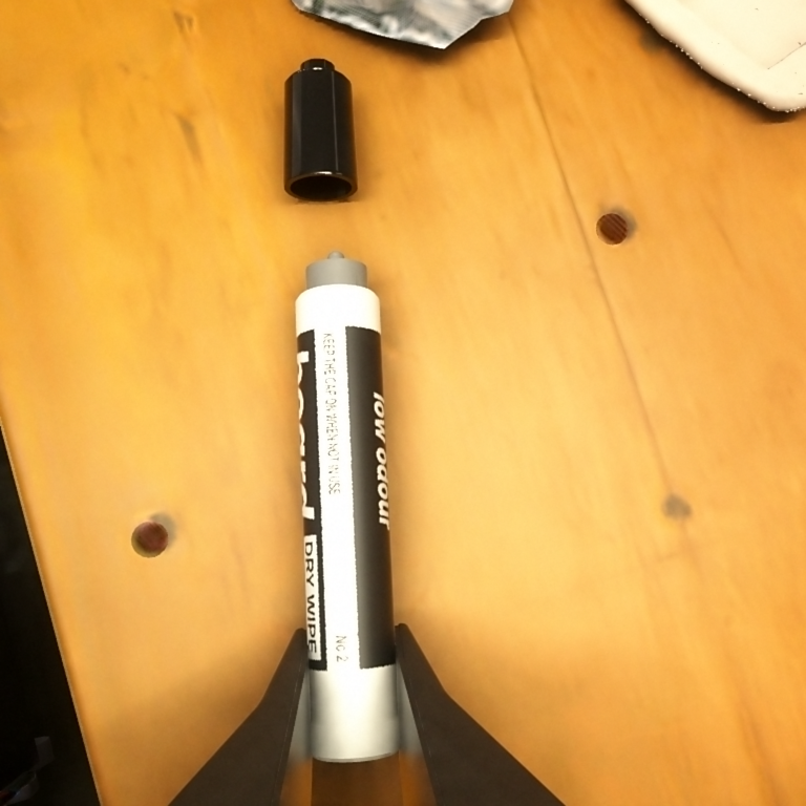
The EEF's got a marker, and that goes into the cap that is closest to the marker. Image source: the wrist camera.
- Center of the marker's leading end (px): (335, 251)
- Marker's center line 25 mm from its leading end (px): (340, 362)
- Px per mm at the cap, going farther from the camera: 1.7
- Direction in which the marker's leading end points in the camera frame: [-0.05, -0.98, 0.20]
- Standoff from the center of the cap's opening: 17.3 mm
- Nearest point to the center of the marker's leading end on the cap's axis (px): (323, 261)
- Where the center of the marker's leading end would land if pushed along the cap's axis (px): (333, 175)
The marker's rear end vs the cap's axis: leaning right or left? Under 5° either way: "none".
none
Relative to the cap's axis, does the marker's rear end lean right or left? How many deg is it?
0°
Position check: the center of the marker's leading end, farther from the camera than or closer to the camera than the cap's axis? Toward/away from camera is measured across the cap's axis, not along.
Closer
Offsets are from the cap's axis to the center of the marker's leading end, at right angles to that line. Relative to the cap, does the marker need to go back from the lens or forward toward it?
Back from the lens, 7.4 mm.
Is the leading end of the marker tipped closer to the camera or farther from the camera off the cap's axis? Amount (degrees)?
4° farther
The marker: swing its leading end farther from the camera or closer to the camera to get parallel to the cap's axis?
Closer
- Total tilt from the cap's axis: 4°
